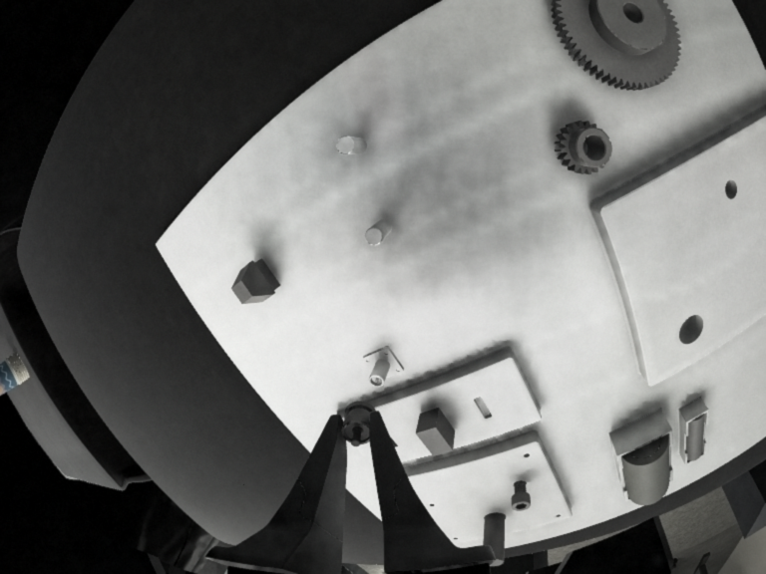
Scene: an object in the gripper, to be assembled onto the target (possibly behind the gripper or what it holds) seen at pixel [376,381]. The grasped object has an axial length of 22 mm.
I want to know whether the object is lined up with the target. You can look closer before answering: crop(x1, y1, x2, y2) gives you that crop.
crop(270, 350, 390, 470)
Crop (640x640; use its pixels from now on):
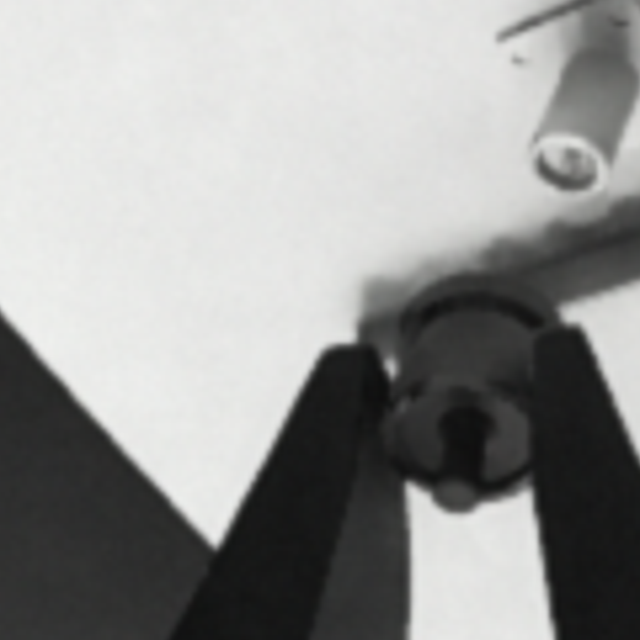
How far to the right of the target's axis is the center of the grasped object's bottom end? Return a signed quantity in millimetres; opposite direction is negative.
-0.8
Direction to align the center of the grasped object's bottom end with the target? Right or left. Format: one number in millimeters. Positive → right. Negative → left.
0.8
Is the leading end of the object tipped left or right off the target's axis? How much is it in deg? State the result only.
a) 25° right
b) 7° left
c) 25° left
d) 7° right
b
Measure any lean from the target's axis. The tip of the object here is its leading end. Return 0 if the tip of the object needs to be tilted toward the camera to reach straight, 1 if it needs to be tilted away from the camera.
0
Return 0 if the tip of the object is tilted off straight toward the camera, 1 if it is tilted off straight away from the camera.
1
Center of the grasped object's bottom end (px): (484, 339)
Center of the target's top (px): (566, 167)
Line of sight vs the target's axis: 41°
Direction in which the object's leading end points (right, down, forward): [0.04, -0.22, 0.97]
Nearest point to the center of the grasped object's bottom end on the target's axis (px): (493, 342)
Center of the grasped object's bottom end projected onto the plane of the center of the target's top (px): (558, 164)
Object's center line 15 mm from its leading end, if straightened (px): (432, 461)
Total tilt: 14°
